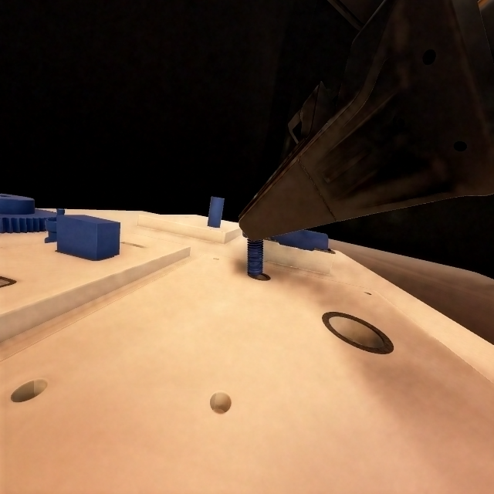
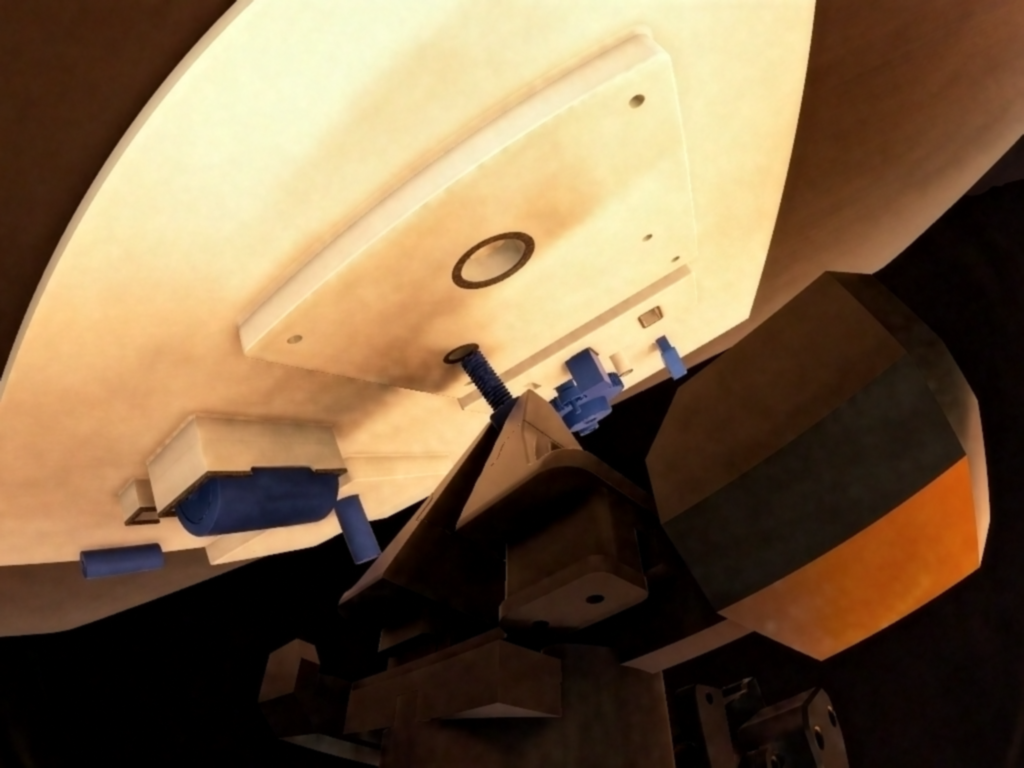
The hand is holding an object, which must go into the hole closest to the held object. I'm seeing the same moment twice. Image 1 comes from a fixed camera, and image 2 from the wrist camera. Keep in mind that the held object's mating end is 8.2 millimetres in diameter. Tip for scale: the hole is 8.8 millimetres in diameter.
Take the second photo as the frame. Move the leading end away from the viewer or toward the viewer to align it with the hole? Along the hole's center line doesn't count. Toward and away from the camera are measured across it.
toward
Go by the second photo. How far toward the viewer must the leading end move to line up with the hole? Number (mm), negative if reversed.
+1.7
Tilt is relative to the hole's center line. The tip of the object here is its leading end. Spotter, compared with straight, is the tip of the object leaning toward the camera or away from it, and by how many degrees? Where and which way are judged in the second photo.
Toward the camera, 6°
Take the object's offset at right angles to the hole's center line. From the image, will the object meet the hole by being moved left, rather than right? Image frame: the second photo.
Yes
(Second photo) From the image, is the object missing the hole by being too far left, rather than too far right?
No
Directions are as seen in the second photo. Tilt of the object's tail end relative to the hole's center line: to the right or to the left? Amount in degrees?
right, 10 deg
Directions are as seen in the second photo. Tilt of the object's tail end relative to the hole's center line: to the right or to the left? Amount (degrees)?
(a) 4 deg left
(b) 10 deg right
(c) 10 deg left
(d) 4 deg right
b
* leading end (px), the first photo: x=255, y=272
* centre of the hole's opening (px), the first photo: x=259, y=275
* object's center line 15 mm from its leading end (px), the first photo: x=255, y=245
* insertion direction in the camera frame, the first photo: [-0.18, 0.96, 0.20]
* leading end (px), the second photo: x=470, y=357
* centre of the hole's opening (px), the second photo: x=461, y=353
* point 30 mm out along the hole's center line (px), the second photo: x=499, y=436
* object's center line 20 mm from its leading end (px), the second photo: x=504, y=407
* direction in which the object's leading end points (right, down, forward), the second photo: [-0.57, -0.80, 0.16]
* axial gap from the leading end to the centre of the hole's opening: 1.8 mm
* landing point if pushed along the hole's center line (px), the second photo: x=468, y=352
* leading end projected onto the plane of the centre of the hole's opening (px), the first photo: x=254, y=275
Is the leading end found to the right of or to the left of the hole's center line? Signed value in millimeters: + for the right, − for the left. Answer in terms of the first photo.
-2.4
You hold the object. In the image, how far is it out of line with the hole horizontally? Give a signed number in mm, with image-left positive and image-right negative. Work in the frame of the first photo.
+2.4 mm
